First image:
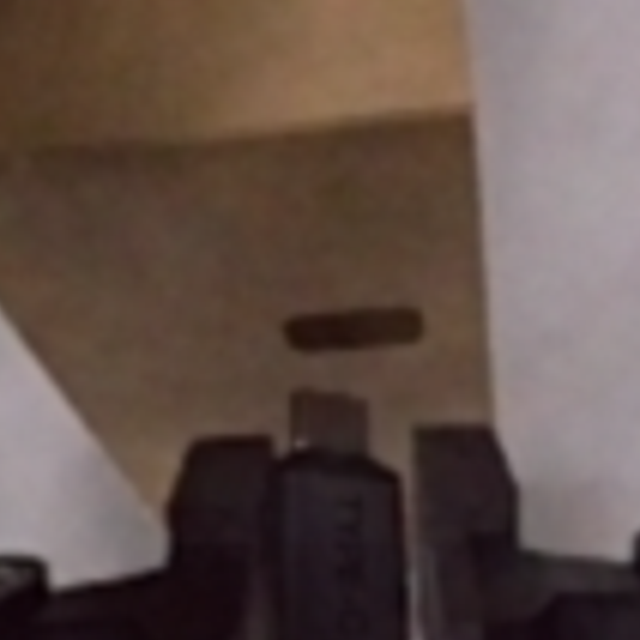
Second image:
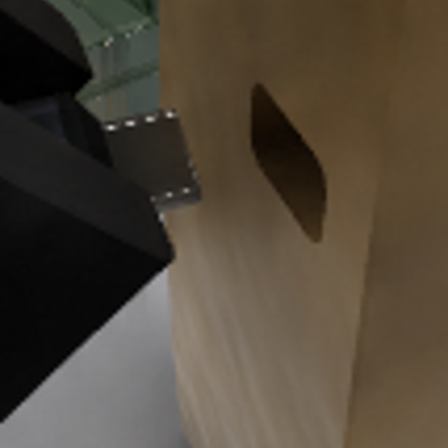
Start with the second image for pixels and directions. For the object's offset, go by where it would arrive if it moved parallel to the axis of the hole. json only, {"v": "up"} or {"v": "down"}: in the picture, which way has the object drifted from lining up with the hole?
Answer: {"v": "up"}

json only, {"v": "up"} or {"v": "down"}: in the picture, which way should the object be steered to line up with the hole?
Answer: {"v": "down"}

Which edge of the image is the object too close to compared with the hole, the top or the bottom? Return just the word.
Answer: top

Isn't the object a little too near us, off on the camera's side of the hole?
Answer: No

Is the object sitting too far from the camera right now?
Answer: Yes

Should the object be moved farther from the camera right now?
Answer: No
